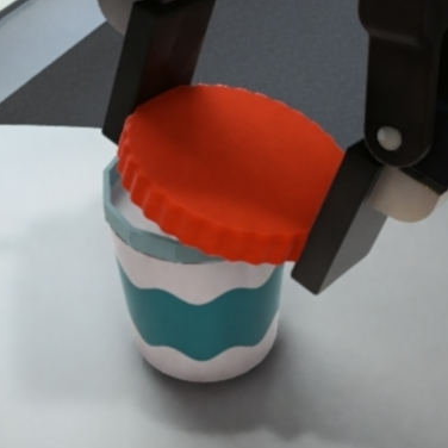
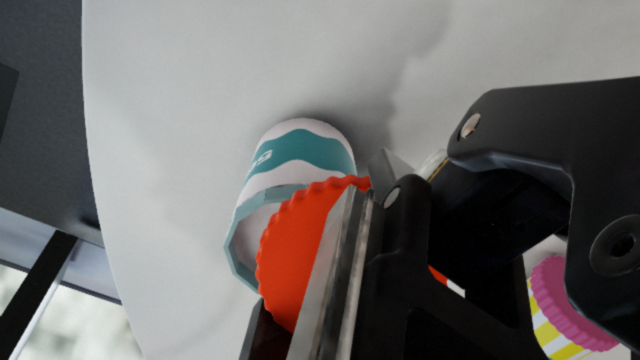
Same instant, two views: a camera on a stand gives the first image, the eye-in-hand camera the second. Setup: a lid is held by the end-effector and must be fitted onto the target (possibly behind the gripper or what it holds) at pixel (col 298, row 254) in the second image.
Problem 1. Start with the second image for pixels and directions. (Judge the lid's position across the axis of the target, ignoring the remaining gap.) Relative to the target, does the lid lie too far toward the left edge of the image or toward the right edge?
It lies too far toward the right edge.
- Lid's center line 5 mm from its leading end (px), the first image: (237, 164)
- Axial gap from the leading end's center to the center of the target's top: 12.3 mm
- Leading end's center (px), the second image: (351, 261)

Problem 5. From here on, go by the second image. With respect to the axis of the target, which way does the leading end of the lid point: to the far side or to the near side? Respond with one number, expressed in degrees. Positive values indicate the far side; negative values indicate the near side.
17

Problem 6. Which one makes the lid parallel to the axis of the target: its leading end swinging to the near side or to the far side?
Near side

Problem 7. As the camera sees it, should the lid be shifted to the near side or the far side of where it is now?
the far side

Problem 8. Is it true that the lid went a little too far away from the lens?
No
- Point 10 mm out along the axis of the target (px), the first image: (194, 145)

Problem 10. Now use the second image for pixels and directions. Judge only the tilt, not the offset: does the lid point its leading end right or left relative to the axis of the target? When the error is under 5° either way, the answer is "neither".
neither

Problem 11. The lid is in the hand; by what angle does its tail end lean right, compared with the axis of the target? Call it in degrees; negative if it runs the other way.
-1
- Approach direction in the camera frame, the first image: [0.10, 0.77, 0.63]
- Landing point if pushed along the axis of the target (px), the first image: (232, 223)
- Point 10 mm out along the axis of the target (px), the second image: (296, 278)
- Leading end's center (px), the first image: (231, 181)
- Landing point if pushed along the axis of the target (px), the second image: (349, 232)
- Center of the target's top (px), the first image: (195, 179)
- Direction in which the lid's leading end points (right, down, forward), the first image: [-0.20, 0.75, 0.63]

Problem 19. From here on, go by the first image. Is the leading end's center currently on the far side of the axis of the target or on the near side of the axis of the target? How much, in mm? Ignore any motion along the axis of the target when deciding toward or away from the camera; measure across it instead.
Near side, 16.4 mm

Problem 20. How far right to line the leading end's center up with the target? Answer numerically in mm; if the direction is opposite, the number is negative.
-8.0

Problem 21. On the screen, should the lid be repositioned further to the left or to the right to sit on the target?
It should be repositioned further to the left.
